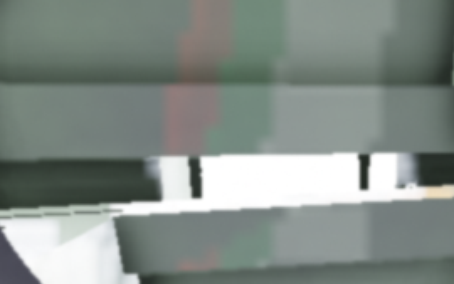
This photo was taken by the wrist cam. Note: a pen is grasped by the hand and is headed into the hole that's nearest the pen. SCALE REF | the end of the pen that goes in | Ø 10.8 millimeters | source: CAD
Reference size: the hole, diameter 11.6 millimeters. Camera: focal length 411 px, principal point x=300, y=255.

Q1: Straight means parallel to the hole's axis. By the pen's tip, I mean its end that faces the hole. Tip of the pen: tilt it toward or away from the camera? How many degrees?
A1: Away, 9°
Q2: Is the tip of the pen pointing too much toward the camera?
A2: Yes
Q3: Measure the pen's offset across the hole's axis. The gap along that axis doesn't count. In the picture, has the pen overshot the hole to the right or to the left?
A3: It has overshot to the left.
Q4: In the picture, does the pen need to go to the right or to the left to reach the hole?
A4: It needs to go to the right.
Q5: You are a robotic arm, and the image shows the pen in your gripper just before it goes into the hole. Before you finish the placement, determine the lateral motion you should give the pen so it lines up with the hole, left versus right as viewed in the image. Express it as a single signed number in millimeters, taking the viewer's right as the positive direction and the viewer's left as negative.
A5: +9.2 mm
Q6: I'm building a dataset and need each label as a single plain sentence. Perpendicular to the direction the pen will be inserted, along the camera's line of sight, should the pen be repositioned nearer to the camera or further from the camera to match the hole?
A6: It should be repositioned further from the camera.
